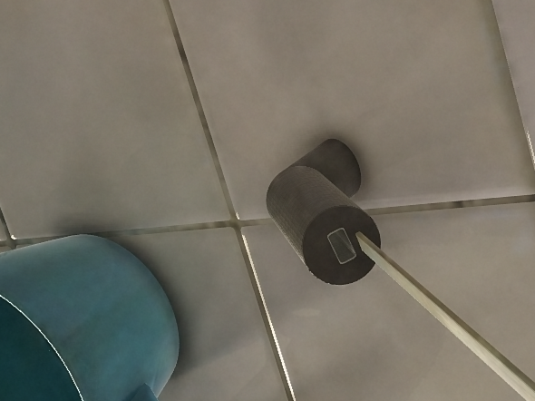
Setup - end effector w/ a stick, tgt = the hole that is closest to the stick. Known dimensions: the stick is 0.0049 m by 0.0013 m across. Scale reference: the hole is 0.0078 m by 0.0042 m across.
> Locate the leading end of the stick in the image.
x=361, y=241

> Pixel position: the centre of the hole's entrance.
x=341, y=245

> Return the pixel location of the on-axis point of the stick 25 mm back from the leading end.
x=394, y=270

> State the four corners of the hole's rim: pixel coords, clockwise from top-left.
x=327, y=236, x=342, y=228, x=356, y=255, x=341, y=263

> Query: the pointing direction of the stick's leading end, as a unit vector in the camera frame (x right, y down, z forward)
[-0.29, -0.12, 0.95]

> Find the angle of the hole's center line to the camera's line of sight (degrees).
18.1

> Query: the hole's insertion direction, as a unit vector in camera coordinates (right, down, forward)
[-0.23, -0.09, 0.97]

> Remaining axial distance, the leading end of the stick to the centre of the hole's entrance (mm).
7 mm

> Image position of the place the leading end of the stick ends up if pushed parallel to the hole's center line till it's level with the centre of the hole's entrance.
x=354, y=234

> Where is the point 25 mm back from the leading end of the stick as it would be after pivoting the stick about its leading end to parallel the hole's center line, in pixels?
x=387, y=267

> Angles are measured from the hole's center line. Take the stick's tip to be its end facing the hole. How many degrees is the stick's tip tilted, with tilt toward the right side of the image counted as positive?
-3.6°

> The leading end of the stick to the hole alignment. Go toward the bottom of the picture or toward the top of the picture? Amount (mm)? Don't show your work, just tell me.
3 mm down

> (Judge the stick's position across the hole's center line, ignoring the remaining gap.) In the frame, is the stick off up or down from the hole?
up

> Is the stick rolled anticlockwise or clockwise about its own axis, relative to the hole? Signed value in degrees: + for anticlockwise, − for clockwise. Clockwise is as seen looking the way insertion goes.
-3.3

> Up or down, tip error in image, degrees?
Up 1.9°

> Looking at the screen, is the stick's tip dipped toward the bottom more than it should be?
No
